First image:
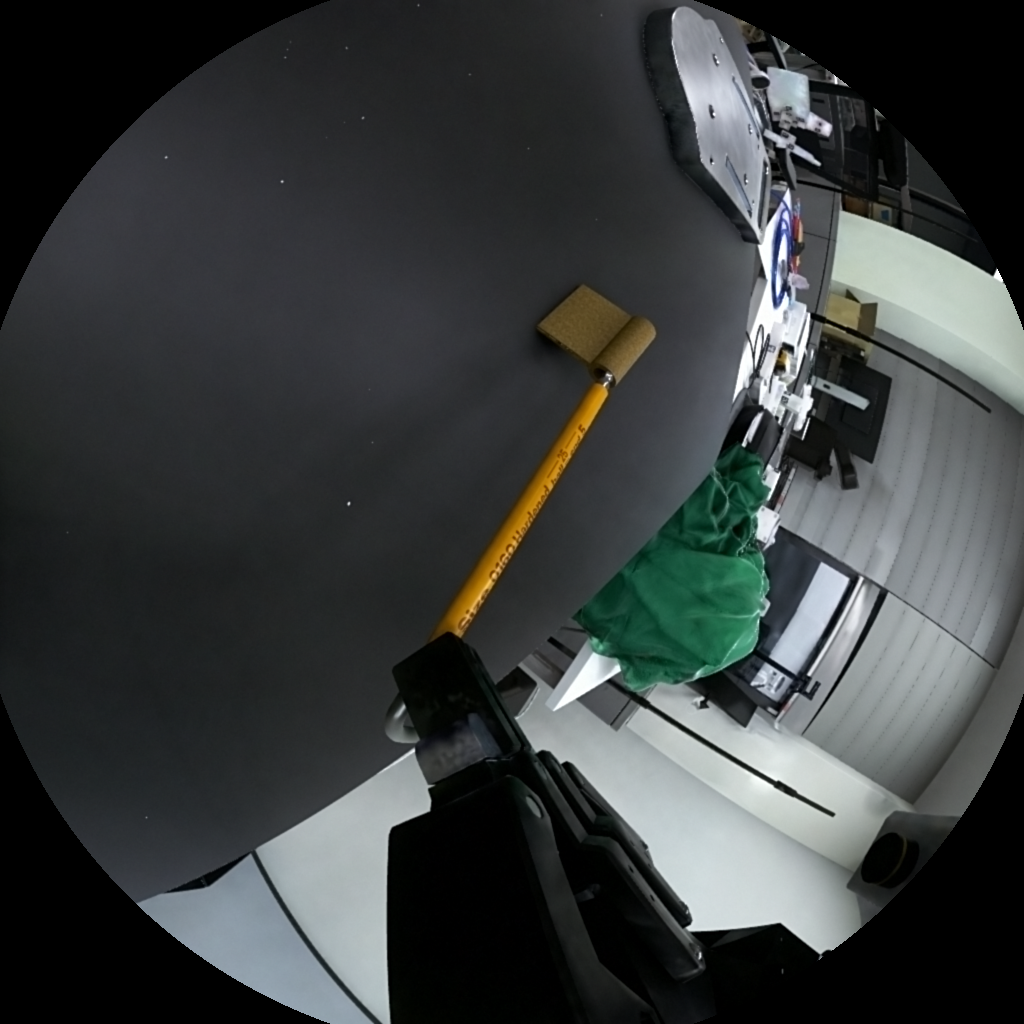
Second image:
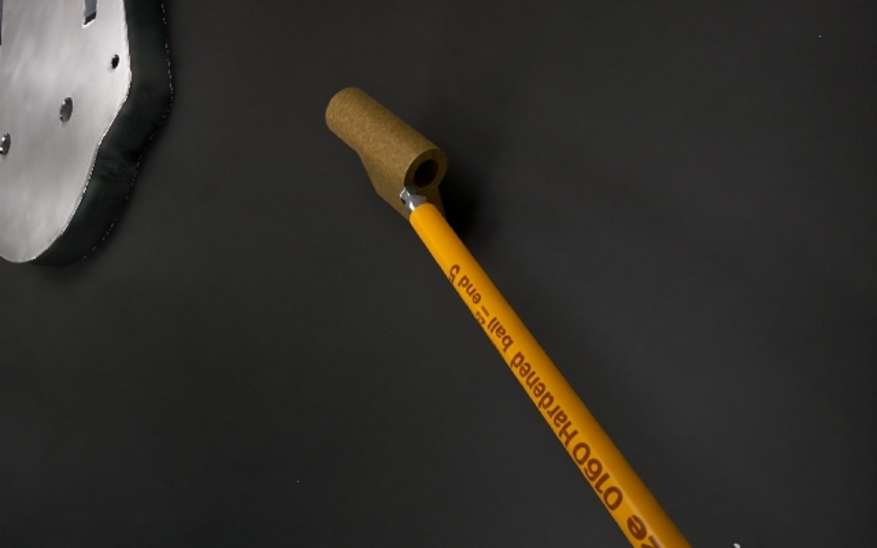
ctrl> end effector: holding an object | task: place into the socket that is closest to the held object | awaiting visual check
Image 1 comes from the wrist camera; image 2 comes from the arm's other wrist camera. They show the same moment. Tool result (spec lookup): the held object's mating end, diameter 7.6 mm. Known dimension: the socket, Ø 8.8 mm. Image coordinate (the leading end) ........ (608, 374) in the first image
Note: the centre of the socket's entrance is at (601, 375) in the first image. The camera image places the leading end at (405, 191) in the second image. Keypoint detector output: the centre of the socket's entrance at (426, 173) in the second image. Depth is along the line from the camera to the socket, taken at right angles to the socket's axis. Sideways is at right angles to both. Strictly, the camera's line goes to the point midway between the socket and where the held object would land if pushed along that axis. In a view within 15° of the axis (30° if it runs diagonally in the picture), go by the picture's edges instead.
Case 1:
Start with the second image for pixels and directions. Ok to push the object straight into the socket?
Not yet. Swing the object's back end 9 deg up in the image and 11 deg away from the camera, pivoting on its leading end. Shift the object 0.0071 m up in the image and 0.0056 m away from the camera. Then guide it straight in.
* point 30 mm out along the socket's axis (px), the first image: (563, 421)
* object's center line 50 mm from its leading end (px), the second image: (495, 314)
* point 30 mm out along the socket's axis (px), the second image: (499, 232)
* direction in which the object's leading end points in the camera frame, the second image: [-0.42, -0.61, 0.67]
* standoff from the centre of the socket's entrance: 0.0030 m
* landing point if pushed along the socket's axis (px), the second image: (399, 185)
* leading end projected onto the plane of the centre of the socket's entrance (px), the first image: (612, 370)
